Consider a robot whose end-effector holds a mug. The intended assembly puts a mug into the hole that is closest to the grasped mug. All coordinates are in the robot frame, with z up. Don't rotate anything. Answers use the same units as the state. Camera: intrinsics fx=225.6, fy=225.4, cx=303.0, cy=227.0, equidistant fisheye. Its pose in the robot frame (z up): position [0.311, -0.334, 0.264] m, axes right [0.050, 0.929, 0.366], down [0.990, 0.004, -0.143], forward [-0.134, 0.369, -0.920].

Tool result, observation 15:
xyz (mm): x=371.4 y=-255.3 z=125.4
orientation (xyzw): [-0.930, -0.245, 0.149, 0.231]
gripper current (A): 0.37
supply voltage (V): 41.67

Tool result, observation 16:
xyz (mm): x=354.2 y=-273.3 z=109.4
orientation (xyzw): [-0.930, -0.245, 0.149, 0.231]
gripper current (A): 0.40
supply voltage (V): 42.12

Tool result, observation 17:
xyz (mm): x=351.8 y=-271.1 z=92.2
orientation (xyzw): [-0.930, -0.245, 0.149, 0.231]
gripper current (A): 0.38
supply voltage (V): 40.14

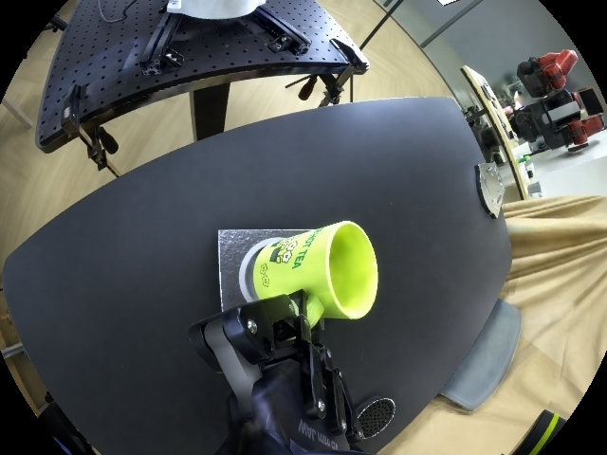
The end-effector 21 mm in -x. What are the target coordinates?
x=330.8 y=-271.1 z=92.2
